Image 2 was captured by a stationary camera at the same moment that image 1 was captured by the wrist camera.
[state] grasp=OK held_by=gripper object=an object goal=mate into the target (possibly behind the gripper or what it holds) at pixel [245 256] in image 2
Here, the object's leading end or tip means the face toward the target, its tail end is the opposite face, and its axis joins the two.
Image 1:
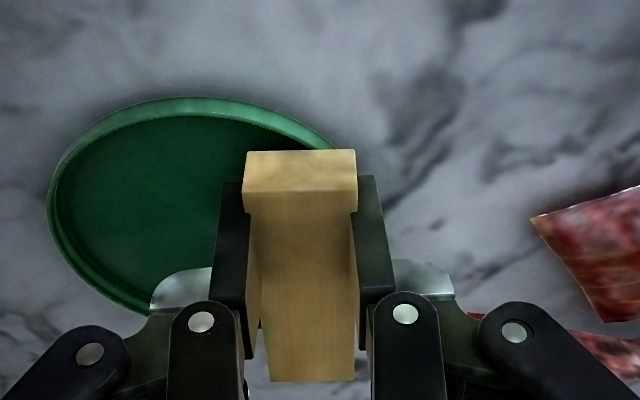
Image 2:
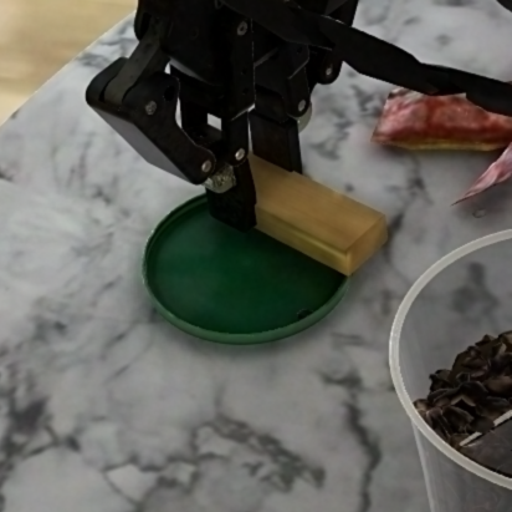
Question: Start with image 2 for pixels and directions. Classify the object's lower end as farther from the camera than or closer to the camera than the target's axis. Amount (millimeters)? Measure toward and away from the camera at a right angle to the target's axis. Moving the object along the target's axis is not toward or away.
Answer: farther, 14.3 mm

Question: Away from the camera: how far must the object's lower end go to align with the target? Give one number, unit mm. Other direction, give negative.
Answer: -14.3

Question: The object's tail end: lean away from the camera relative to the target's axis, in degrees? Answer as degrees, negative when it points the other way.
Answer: +1.5

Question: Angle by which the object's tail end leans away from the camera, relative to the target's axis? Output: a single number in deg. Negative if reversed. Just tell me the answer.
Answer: +1.5

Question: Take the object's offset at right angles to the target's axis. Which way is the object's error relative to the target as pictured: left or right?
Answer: Right

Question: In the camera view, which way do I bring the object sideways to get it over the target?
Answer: To the left

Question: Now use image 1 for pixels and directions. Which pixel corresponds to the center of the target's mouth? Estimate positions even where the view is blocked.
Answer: (212, 241)

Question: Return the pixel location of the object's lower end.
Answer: (307, 259)

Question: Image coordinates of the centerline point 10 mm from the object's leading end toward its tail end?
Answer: (306, 288)

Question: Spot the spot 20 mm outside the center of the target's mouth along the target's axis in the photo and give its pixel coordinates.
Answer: (203, 302)

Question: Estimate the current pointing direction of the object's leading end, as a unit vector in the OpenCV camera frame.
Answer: [0.00, -0.67, 0.74]

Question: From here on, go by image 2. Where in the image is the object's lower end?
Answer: (295, 221)

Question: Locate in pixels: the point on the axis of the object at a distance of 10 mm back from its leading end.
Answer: (292, 204)

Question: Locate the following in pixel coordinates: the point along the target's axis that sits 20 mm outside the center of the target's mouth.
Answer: (241, 222)

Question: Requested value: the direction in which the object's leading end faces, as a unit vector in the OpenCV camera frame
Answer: [0.22, 0.70, 0.68]

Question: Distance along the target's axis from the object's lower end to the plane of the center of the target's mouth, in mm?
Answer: 2.8 mm

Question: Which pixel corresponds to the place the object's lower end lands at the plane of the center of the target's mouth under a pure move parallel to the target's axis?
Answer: (295, 226)

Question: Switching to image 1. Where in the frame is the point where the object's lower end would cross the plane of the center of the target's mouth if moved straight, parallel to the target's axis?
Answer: (307, 251)

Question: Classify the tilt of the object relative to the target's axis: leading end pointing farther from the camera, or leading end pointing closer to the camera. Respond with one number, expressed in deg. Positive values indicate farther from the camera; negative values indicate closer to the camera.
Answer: +2.4

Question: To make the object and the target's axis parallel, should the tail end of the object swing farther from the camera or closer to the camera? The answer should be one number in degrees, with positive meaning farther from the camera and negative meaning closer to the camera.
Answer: +2.4
